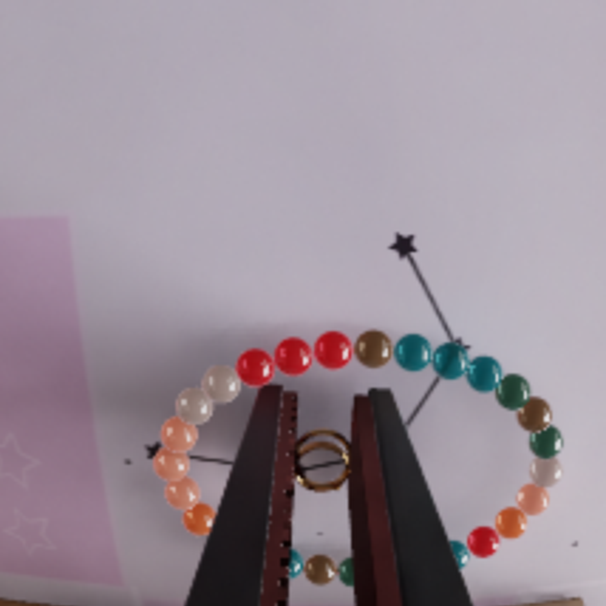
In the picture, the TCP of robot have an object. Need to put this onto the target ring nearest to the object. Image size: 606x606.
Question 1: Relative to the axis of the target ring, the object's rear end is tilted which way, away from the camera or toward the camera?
Toward
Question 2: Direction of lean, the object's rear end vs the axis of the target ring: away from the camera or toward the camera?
Toward
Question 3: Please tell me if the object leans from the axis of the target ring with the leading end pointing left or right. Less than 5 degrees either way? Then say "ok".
ok
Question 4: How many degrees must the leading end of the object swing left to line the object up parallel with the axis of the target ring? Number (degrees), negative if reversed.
-1
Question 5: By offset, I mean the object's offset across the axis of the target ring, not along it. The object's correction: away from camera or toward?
Away from the camera.
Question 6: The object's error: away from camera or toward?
Toward the camera.
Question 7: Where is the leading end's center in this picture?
(320, 458)
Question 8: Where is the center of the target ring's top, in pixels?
(322, 471)
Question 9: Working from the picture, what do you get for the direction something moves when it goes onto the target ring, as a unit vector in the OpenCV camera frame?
[0.00, -0.28, 0.96]
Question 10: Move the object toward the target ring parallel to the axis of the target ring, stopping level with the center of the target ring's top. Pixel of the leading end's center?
(320, 446)
